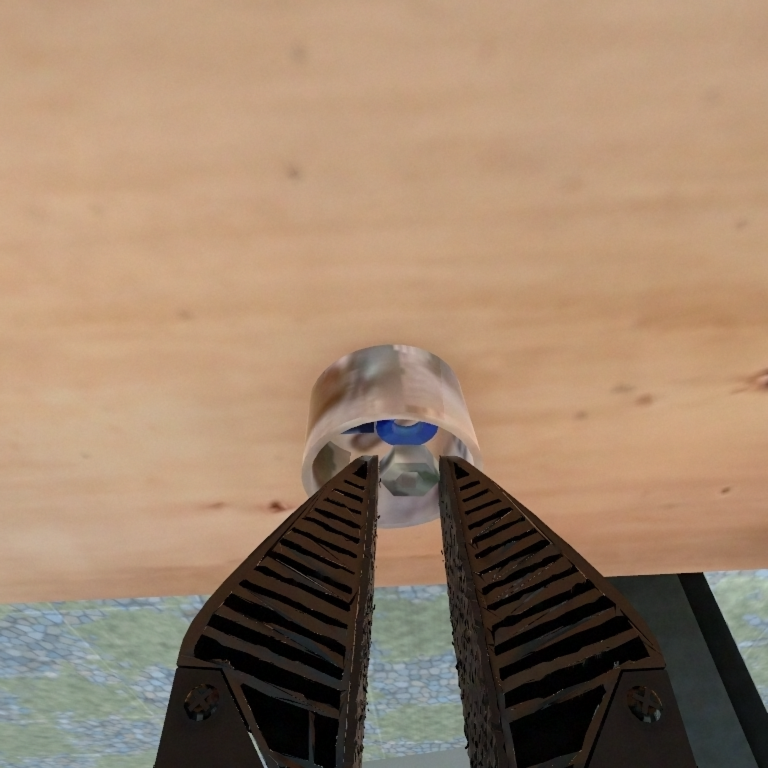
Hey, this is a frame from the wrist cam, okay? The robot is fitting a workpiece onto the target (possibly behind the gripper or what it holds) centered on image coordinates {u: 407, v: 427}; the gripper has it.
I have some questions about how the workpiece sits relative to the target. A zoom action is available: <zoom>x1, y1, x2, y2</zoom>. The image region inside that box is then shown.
<zoom>260, 310, 500, 550</zoom>
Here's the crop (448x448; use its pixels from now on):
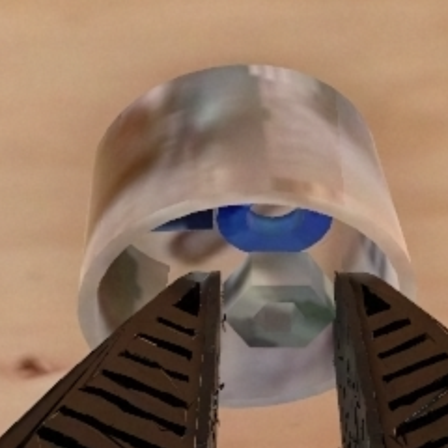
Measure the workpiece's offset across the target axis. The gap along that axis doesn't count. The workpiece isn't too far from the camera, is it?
No, it isn't.
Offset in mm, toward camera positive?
9.0 mm
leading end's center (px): [277, 284]
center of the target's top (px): [274, 218]
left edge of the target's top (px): [216, 221]
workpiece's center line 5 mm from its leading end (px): [279, 317]
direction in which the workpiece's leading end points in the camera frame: [0.00, -0.66, 0.75]
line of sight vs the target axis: 46°
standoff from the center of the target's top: 19.1 mm
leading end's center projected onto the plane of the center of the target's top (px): [271, 171]
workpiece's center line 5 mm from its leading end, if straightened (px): [279, 317]
